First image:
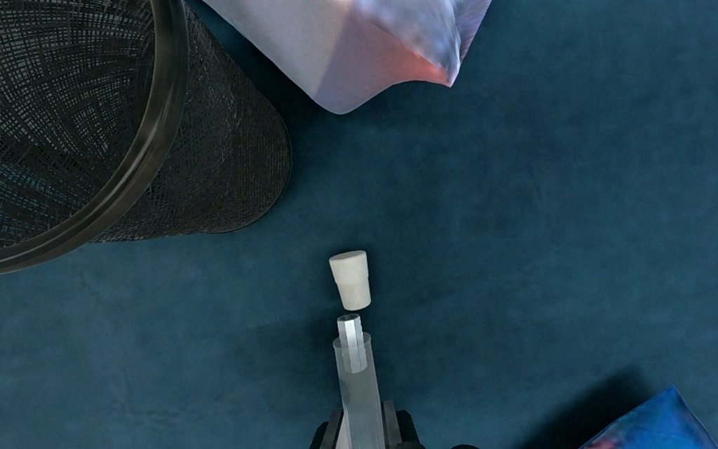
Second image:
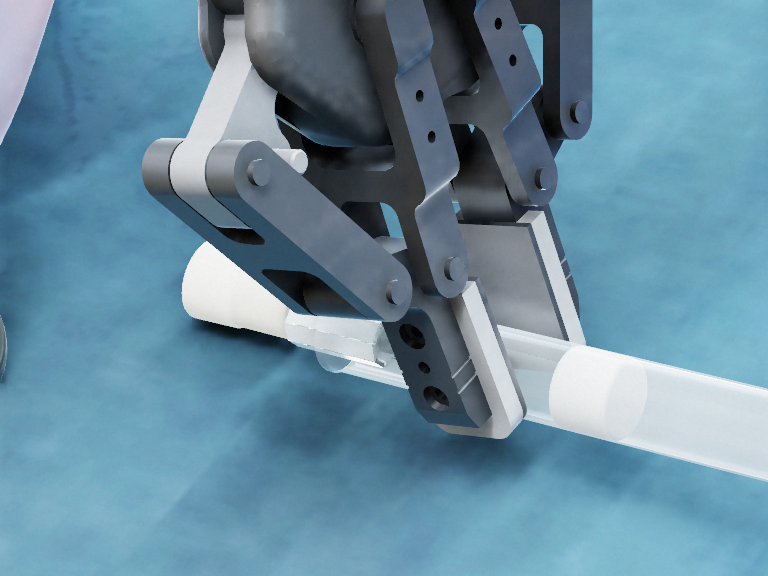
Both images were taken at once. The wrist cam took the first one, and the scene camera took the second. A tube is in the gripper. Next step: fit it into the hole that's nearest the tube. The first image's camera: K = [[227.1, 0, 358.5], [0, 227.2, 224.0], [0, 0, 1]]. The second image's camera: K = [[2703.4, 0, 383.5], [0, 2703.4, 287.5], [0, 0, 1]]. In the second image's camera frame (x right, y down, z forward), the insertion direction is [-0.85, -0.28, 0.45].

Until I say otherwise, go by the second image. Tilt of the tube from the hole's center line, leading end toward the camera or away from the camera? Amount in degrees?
Away, 7°
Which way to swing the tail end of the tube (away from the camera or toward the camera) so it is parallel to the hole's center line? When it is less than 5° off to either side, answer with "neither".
Away
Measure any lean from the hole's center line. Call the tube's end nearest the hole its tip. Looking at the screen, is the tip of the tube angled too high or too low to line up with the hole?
Too low
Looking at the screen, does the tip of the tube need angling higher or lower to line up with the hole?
Higher
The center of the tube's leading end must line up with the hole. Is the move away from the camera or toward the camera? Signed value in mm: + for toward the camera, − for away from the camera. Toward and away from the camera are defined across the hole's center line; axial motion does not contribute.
-6.1
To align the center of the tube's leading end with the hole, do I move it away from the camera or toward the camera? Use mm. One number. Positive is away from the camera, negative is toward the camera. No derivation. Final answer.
6.1
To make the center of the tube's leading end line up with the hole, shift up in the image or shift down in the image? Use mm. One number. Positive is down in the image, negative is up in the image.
-2.1
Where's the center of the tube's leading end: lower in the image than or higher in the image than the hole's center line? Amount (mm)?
Lower, 2.1 mm
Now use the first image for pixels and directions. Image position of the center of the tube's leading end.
(348, 317)
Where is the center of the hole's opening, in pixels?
(357, 304)
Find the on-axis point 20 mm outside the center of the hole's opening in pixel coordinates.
(364, 340)
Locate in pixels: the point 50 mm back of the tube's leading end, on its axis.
(364, 420)
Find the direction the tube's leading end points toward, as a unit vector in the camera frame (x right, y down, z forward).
[-0.16, -0.98, 0.10]
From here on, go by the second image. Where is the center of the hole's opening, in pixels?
(299, 309)
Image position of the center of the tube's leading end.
(301, 320)
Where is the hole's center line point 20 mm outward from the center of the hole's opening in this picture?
(372, 334)
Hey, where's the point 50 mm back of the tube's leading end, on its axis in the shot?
(483, 365)
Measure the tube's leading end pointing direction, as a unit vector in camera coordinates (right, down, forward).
[-0.81, -0.19, 0.55]
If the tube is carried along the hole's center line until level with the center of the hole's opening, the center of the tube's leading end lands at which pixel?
(284, 314)
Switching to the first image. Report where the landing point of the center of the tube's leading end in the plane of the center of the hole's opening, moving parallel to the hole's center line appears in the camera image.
(346, 308)
